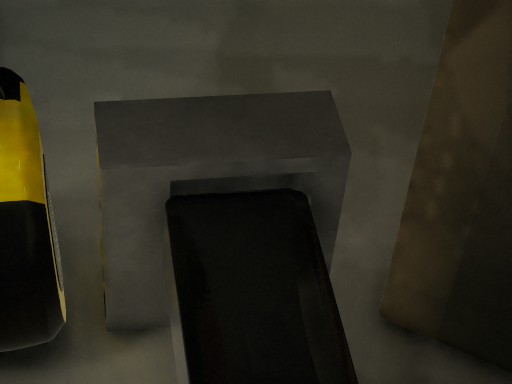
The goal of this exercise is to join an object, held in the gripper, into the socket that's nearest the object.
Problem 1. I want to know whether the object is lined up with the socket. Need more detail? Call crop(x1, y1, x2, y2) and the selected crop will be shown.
crop(90, 74, 400, 384)
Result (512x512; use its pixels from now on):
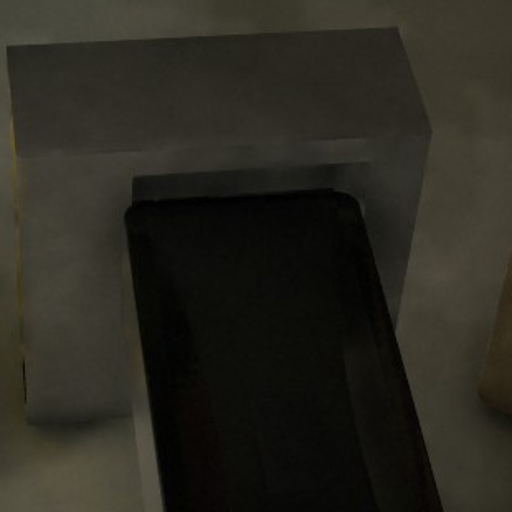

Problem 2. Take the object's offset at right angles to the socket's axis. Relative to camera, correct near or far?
Near

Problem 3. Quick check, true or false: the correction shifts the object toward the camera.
True

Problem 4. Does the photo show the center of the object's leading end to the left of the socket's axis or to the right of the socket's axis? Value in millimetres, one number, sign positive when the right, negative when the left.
-3.7

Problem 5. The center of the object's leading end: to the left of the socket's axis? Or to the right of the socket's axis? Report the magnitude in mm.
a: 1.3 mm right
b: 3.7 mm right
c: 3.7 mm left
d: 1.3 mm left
c

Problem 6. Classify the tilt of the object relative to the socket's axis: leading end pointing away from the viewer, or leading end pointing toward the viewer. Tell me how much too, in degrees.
1° away

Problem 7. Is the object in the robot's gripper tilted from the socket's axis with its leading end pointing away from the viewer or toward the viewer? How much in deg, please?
1° away

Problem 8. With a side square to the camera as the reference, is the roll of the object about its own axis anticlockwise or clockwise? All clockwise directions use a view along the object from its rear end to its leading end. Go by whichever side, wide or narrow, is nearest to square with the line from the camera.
Clockwise

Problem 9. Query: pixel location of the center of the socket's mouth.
x=248, y=224

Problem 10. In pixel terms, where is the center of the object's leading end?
x=234, y=248

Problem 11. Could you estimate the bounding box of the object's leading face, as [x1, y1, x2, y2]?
[123, 188, 350, 306]

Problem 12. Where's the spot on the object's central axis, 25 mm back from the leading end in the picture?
x=252, y=340

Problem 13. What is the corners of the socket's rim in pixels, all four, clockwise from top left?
x=131, y=176, x=372, y=161, x=356, y=269, x=129, y=285

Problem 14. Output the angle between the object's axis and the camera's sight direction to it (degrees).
46

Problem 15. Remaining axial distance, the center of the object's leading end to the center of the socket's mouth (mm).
2.2 mm

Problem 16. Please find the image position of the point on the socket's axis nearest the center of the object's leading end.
x=250, y=232

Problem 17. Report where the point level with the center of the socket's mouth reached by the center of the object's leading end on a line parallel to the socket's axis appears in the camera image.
x=233, y=241

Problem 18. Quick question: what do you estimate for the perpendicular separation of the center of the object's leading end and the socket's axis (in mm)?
5.3
